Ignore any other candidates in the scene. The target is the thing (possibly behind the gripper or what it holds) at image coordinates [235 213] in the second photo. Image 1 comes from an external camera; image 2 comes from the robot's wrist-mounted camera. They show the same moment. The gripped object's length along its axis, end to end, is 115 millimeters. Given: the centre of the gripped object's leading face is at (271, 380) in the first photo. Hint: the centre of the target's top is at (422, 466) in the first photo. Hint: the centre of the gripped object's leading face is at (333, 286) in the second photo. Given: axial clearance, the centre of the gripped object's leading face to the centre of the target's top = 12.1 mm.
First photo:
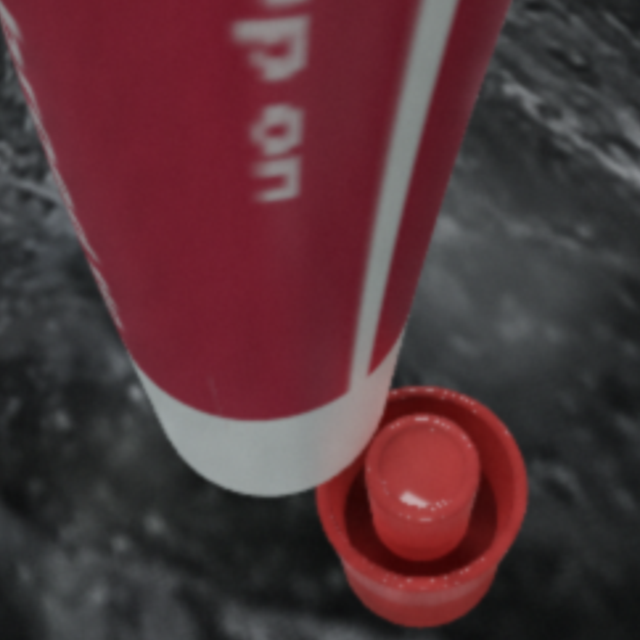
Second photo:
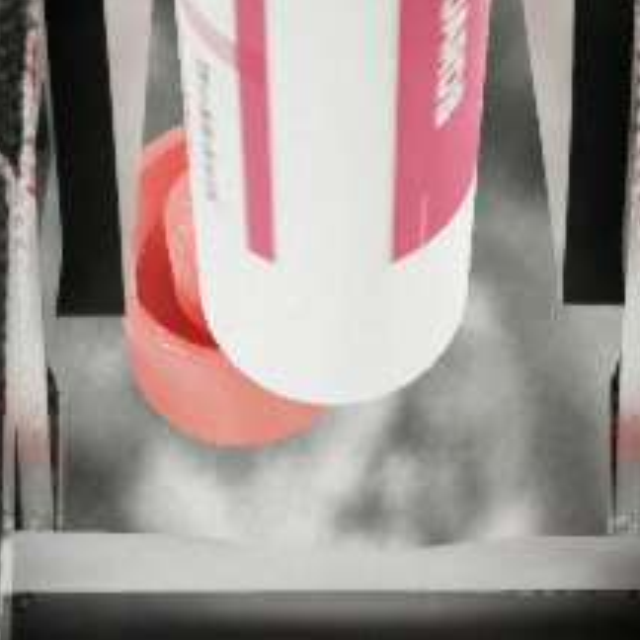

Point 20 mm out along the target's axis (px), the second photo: (228, 104)
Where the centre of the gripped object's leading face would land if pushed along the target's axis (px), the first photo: (289, 440)
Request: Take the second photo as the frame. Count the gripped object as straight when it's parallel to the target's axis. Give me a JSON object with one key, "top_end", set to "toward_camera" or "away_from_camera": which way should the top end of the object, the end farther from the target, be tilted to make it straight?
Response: {"top_end": "toward_camera"}
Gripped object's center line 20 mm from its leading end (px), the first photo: (262, 259)
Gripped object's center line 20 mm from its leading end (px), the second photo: (333, 136)
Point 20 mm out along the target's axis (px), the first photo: (427, 363)
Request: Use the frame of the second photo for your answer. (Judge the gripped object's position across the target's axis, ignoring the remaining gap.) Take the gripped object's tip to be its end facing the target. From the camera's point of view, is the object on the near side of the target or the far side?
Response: The near side.
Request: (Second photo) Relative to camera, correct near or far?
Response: Far
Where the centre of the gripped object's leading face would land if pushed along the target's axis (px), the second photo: (332, 344)
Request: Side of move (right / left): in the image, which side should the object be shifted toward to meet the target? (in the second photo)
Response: Left
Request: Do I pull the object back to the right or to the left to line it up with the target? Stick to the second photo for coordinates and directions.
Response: left
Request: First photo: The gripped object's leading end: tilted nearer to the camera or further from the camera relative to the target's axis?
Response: Further
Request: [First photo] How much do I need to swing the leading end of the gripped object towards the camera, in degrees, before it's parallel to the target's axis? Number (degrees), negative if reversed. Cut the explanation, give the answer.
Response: 6
